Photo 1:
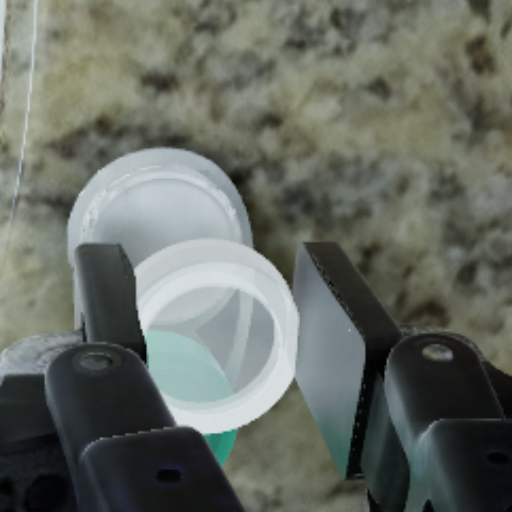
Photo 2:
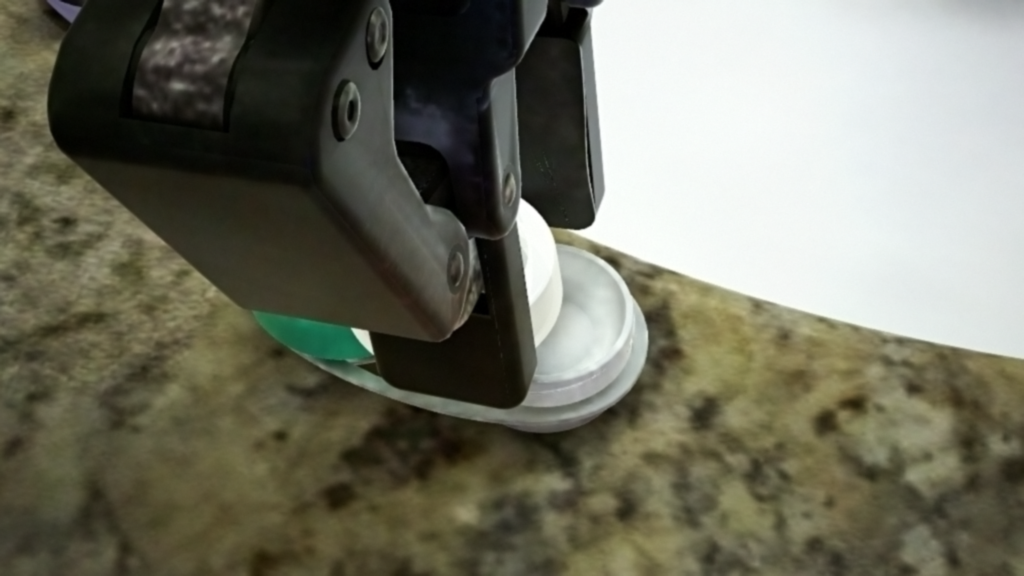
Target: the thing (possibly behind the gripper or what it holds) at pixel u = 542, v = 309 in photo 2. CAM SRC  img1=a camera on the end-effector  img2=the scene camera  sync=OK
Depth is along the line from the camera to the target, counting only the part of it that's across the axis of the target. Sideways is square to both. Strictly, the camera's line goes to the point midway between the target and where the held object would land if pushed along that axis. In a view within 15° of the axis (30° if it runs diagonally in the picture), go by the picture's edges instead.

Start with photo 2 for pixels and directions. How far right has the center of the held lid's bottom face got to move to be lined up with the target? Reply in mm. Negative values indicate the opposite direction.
13.1
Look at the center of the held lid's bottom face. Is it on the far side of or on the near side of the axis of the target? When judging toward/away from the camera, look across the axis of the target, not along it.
Near side
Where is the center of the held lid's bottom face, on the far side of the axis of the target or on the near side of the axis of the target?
Near side
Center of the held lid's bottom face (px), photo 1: [201, 330]
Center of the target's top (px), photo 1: [163, 250]
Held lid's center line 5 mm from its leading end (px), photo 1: [207, 342]
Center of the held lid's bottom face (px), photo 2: [453, 293]
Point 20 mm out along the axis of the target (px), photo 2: [542, 219]
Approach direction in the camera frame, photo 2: [0.02, 0.65, 0.76]
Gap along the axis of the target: 6.5 mm
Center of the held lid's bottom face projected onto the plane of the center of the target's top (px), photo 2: [454, 322]
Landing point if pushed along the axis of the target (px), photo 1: [195, 315]
